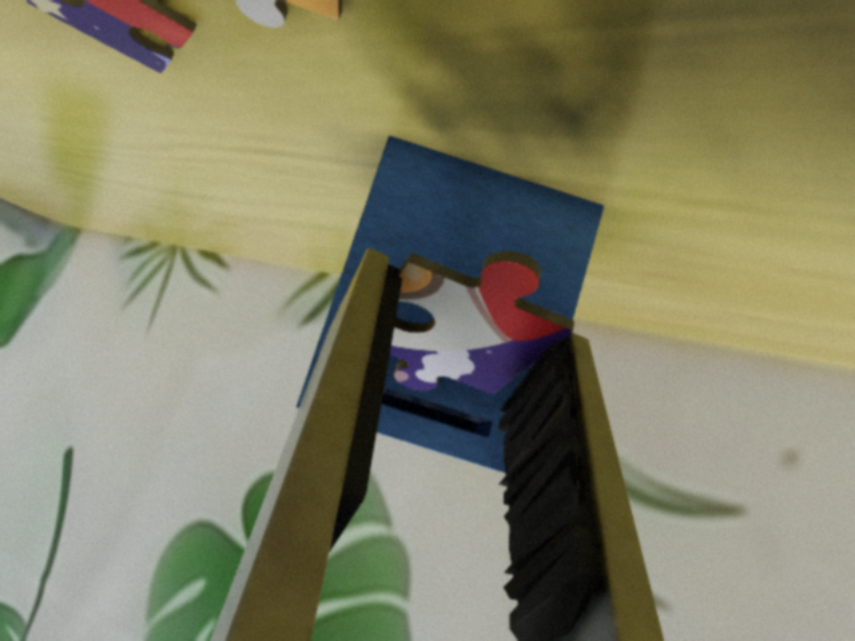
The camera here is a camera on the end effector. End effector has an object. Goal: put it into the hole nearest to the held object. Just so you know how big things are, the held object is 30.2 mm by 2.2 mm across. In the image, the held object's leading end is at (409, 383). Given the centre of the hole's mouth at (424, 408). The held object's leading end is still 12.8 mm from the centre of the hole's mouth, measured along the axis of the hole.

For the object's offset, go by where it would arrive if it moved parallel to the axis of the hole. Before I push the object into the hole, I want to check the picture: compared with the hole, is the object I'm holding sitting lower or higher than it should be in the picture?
higher
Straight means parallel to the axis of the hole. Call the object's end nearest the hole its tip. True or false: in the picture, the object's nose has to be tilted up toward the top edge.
True
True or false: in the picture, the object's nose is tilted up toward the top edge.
False
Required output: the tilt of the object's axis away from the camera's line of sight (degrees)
29.8°
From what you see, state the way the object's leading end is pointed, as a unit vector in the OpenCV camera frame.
[-0.36, 0.44, 0.82]
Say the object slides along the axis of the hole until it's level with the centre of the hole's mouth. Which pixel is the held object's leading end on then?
(406, 386)
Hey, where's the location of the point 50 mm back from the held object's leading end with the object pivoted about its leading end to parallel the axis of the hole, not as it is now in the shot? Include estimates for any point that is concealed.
(426, 360)
